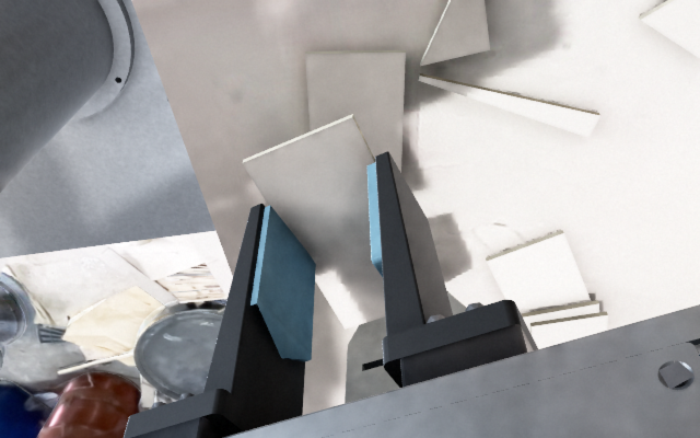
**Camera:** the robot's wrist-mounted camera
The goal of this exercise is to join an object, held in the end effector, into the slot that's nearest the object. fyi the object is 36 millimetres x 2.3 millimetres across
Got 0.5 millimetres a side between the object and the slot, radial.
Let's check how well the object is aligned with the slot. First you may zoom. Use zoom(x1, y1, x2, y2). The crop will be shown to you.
zoom(220, 90, 560, 430)
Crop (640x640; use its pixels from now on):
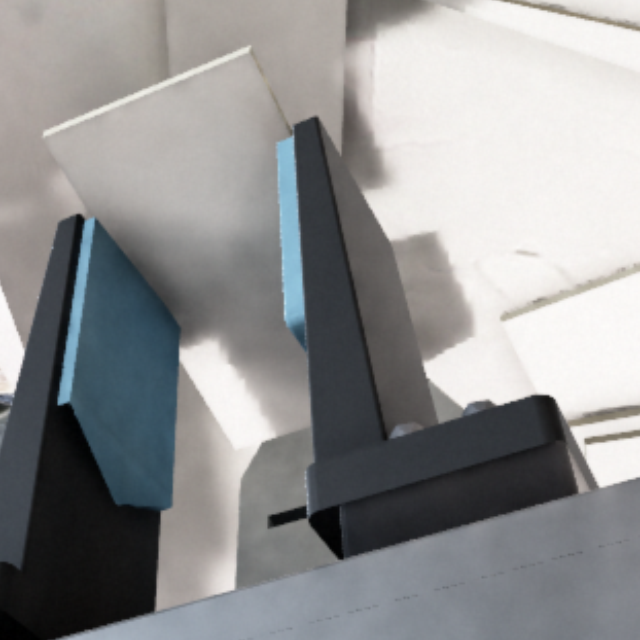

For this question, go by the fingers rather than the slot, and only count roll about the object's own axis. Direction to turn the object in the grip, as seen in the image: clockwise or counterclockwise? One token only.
clockwise

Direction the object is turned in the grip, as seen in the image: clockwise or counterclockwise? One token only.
counterclockwise

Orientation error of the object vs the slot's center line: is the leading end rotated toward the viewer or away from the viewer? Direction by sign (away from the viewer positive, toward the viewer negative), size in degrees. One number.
-2

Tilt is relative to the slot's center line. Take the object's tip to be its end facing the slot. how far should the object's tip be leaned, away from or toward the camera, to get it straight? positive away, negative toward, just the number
+2°

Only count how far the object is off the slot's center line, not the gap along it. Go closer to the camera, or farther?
Farther.

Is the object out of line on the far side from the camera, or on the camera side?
On the camera side, 4.3 mm.
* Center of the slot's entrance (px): (353, 498)
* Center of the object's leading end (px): (324, 417)
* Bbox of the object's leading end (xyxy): [235, 384, 416, 450]
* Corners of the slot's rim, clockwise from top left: (268, 516), (441, 467), (443, 479), (268, 528)
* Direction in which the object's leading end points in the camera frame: [0.42, 0.77, 0.48]
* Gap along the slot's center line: 25.3 mm
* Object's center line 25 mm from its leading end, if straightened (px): (269, 320)
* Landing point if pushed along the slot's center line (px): (372, 505)
